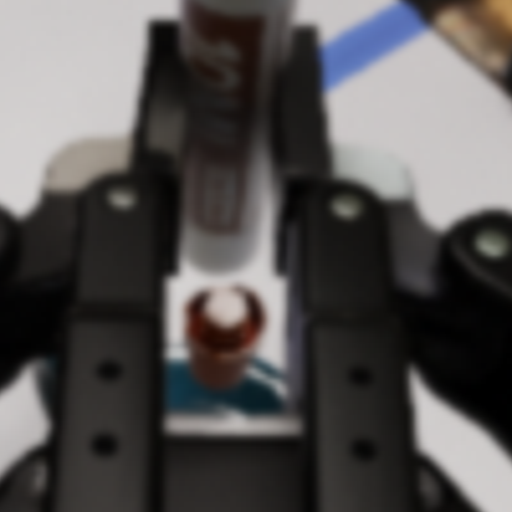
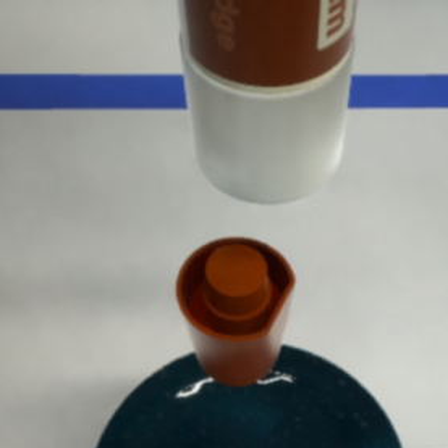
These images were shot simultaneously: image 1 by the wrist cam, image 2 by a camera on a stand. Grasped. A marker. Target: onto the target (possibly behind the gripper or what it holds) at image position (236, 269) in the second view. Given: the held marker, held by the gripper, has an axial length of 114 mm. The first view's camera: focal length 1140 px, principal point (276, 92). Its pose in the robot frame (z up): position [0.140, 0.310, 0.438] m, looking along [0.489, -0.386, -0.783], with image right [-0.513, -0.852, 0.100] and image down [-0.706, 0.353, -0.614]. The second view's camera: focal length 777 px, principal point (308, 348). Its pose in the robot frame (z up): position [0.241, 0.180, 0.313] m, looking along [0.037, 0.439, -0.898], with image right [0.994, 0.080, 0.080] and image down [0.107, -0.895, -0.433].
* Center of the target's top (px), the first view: (226, 307)
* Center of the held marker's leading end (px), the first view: (218, 236)
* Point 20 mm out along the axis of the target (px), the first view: (233, 261)
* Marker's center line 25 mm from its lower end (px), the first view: (224, 172)
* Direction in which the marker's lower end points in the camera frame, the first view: [-0.08, 0.57, 0.82]
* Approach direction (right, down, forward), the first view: [-0.10, 0.61, 0.78]
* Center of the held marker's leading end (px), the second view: (267, 147)
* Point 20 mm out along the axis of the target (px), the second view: (235, 186)
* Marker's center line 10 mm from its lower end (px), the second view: (267, 82)
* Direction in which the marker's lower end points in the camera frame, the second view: [-0.05, 0.48, 0.88]
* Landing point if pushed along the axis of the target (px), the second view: (262, 262)
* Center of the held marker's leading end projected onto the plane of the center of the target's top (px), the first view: (211, 297)
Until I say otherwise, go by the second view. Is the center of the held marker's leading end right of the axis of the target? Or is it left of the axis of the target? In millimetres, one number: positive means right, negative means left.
3.8
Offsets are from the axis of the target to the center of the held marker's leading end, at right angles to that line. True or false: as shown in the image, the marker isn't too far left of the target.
True
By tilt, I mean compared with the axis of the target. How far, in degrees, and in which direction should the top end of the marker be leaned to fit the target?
2° to the right
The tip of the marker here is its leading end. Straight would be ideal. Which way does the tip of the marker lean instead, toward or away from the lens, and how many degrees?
Toward the lens, 3°
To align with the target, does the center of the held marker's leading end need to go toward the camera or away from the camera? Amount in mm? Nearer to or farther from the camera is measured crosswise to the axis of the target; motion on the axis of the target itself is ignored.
Toward, 1.4 mm
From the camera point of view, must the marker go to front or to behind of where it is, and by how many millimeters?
To front, 1.4 mm
